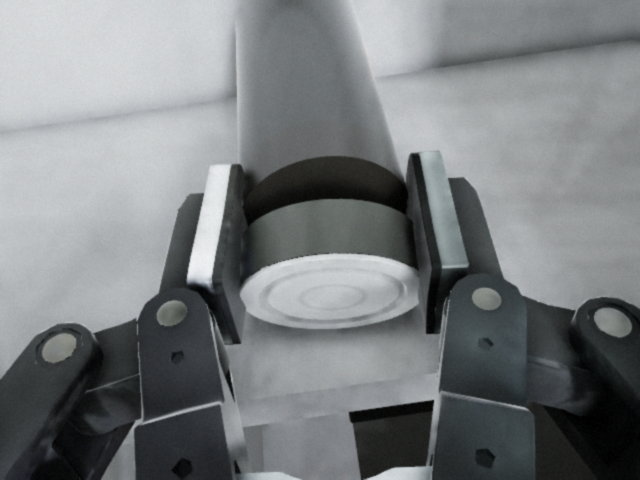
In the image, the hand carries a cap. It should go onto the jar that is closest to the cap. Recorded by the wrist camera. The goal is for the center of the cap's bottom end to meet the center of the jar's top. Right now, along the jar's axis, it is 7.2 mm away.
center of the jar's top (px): [325, 220]
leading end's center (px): [329, 246]
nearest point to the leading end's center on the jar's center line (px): [329, 244]
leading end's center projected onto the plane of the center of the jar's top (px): [326, 222]
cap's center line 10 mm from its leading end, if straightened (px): [335, 281]
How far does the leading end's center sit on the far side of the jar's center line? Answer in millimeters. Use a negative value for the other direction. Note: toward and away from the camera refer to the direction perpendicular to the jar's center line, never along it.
0.7
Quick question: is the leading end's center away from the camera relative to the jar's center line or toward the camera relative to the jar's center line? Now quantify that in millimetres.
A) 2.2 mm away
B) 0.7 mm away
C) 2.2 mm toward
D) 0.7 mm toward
B
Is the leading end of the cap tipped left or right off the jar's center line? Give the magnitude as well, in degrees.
right, 5.1°
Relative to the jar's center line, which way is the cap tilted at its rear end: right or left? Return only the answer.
left
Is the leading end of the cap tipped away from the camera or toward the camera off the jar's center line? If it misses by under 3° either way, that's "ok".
toward
